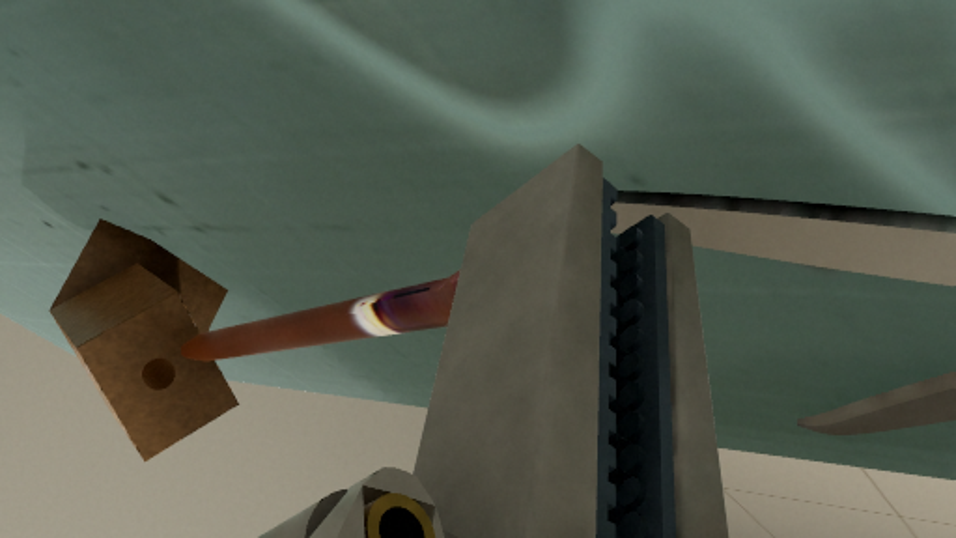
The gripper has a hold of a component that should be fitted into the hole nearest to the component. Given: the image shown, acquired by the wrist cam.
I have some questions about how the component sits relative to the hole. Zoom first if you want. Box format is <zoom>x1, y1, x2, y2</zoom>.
<zoom>110, 260, 300, 450</zoom>
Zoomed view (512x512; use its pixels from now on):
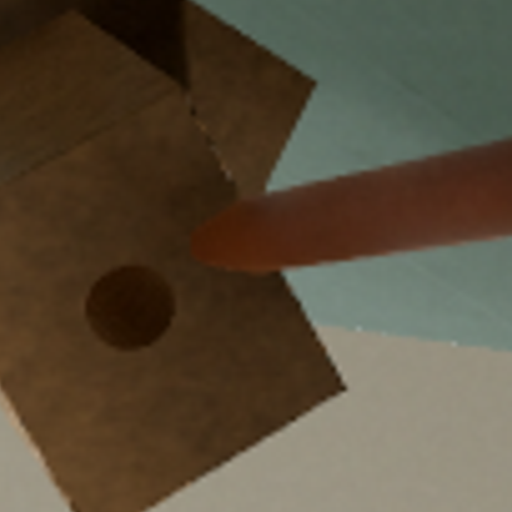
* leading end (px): (208, 244)
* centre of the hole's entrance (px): (130, 307)
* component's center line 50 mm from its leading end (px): (434, 198)
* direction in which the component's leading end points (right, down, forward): [-0.56, 0.13, 0.82]
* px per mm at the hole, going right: 11.7
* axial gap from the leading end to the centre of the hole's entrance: 2.3 mm
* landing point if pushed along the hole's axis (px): (202, 238)

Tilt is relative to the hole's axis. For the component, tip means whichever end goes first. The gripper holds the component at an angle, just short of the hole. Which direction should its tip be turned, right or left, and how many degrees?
Right, 6 degrees

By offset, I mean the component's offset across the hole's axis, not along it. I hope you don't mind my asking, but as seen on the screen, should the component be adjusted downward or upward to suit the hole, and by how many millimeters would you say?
Downward, 5.5 mm

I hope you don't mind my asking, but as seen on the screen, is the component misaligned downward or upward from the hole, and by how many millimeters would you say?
Upward, 5.5 mm

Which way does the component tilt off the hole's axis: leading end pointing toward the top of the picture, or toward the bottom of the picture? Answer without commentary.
down

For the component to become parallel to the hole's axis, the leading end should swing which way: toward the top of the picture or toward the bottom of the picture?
up

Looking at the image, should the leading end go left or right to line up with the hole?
left

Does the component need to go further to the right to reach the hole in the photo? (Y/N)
N
